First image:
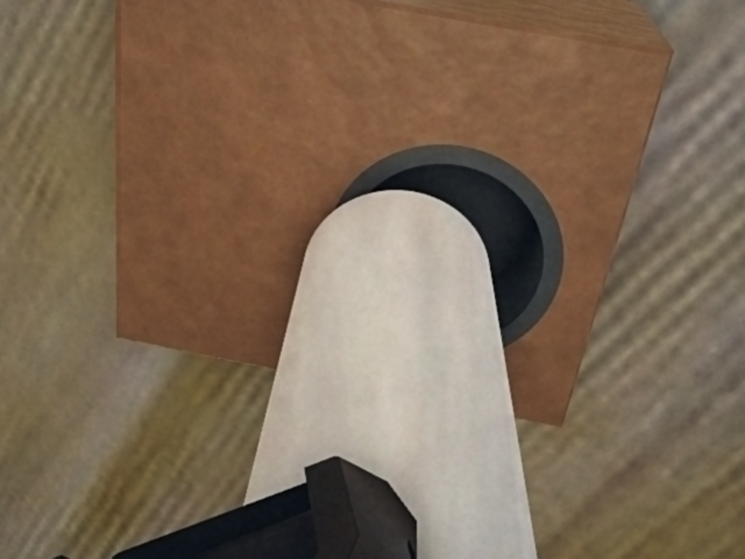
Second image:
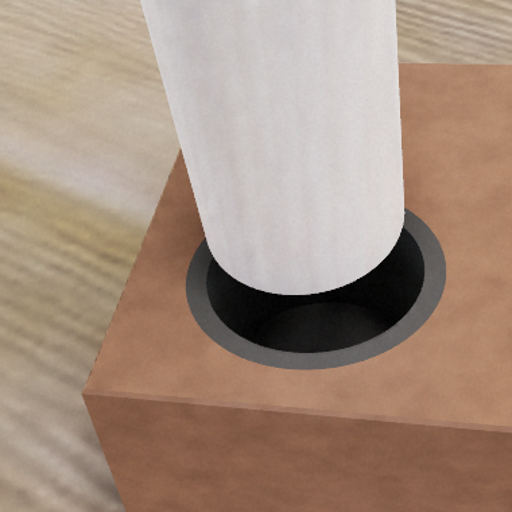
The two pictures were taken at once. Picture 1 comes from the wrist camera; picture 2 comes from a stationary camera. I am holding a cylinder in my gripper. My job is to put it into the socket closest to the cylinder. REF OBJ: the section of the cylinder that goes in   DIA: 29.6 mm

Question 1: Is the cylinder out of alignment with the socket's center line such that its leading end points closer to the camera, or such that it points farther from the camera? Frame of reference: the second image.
farther

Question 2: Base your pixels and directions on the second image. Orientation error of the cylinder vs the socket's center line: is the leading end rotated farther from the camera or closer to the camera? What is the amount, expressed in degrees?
farther, 6 deg

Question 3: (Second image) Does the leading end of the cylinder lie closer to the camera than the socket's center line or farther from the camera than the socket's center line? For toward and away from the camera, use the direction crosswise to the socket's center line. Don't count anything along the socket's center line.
farther

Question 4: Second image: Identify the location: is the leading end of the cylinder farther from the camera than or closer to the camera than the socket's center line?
farther

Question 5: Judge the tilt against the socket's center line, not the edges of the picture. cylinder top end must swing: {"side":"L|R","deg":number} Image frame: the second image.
{"side":"R","deg":2}

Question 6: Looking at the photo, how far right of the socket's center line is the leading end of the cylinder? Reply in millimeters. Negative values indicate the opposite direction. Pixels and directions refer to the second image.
-1

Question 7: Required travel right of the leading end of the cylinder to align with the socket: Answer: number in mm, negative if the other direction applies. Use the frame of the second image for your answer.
1
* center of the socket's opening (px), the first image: (442, 258)
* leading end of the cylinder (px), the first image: (396, 275)
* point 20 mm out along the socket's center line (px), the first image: (431, 319)
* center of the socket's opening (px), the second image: (314, 271)
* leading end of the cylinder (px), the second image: (304, 218)
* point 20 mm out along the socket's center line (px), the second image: (303, 162)
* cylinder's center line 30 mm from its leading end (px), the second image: (278, 52)
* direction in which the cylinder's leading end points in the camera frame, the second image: [0.14, 0.55, 0.82]
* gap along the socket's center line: 4 mm
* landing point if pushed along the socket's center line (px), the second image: (306, 240)
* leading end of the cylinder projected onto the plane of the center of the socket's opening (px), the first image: (399, 263)
